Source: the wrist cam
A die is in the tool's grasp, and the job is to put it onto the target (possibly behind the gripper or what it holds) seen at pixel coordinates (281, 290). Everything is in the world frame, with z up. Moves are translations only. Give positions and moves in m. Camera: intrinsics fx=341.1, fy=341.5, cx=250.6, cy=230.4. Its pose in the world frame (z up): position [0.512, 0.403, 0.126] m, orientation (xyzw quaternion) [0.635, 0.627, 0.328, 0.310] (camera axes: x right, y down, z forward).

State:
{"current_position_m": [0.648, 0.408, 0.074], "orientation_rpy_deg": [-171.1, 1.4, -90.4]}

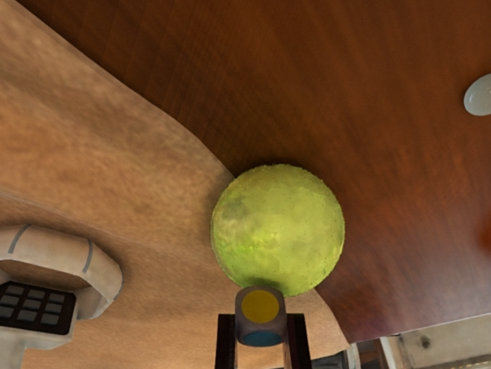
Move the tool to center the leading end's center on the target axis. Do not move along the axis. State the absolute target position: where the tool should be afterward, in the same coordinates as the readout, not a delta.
[0.649, 0.418, 0.074]
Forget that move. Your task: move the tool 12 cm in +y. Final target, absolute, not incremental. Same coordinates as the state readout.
[0.648, 0.528, 0.074]
